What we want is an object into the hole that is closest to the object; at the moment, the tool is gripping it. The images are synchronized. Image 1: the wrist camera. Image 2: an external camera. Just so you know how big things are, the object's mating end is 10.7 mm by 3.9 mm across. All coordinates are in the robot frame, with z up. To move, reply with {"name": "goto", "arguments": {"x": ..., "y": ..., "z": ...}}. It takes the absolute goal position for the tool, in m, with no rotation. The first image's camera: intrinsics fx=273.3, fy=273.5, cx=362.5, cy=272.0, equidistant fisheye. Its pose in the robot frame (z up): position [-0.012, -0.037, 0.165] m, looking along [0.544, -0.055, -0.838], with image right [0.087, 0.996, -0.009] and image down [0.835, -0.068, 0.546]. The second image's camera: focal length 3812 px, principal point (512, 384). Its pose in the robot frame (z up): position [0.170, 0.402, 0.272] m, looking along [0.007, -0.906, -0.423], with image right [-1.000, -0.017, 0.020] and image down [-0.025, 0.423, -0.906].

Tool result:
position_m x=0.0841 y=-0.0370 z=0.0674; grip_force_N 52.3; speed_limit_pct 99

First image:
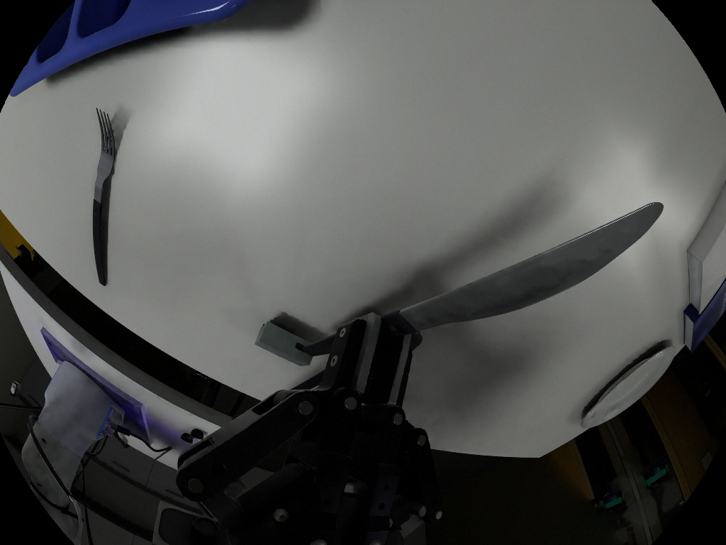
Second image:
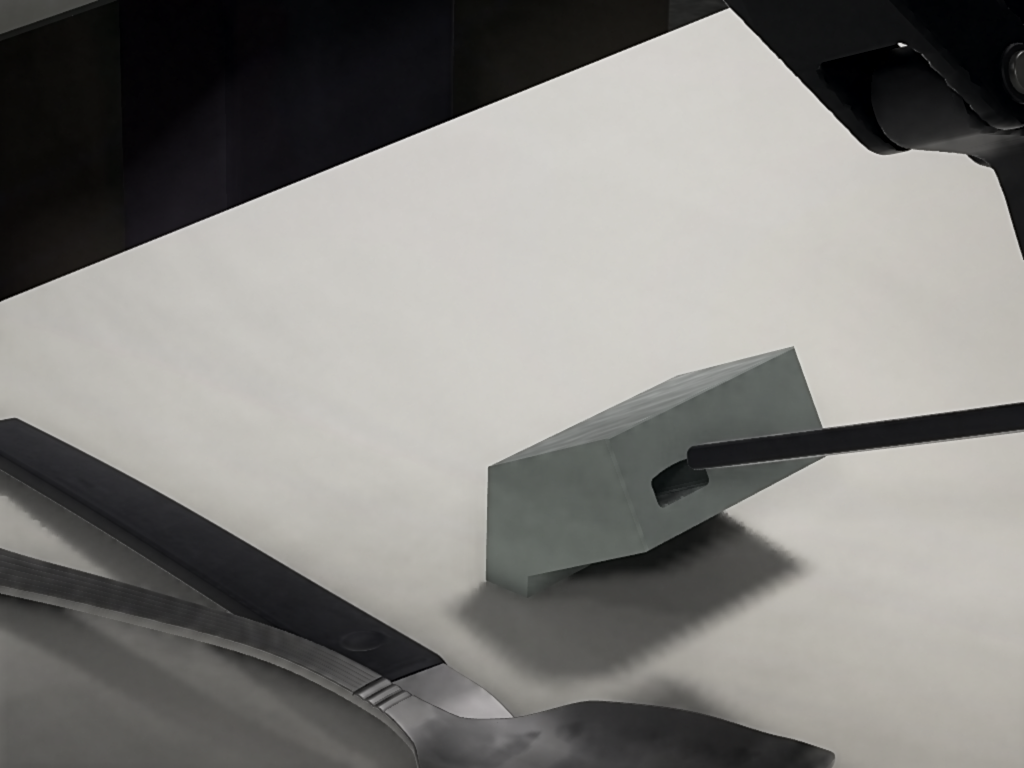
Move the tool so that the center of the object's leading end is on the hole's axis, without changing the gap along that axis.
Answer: {"name": "goto", "arguments": {"x": 0.0814, "y": -0.0380, "z": 0.0647}}

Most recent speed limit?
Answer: 99%

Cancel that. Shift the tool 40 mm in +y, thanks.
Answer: {"name": "goto", "arguments": {"x": 0.0841, "y": 0.0030, "z": 0.0674}}
